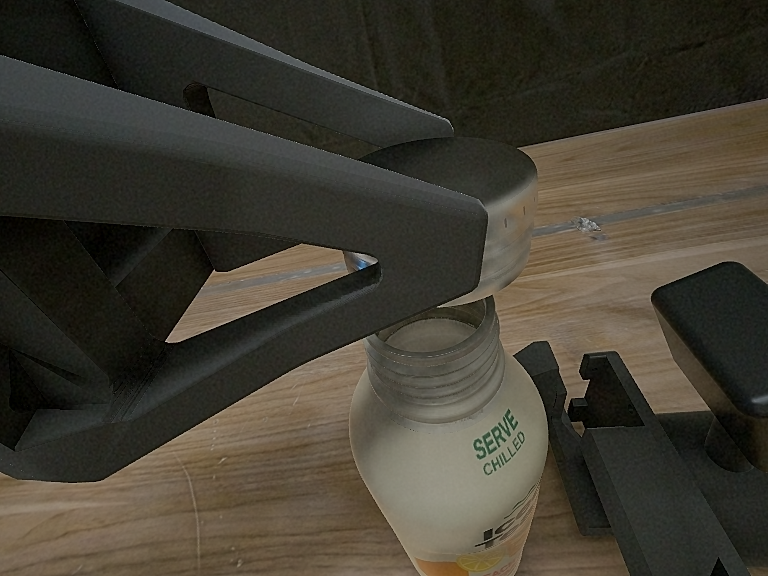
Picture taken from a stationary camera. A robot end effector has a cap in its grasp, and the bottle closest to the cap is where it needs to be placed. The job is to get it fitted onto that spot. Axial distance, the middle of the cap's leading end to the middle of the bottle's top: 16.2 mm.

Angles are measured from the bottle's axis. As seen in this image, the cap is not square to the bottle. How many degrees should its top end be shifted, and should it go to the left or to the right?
3.2 degrees, to the left
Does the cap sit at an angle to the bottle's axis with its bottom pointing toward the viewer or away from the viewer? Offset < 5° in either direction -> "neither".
neither
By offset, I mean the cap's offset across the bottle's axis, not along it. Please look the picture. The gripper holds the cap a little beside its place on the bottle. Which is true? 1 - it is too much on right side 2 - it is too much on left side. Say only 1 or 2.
1
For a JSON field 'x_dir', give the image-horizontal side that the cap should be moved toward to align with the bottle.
left
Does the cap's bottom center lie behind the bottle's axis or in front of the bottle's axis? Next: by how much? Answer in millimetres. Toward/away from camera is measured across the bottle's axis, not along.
0.7 mm behind
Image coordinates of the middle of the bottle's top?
(424, 304)
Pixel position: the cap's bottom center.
(433, 245)
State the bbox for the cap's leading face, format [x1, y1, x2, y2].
[345, 203, 529, 308]
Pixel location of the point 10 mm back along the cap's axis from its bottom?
(431, 203)
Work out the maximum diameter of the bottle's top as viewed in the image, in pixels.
137
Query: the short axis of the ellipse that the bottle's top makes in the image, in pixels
95
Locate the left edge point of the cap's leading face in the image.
(346, 255)
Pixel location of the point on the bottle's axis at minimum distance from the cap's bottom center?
(416, 250)
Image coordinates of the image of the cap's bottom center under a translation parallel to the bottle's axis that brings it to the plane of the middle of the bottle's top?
(439, 300)
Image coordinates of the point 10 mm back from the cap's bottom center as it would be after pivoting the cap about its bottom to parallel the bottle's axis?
(428, 204)
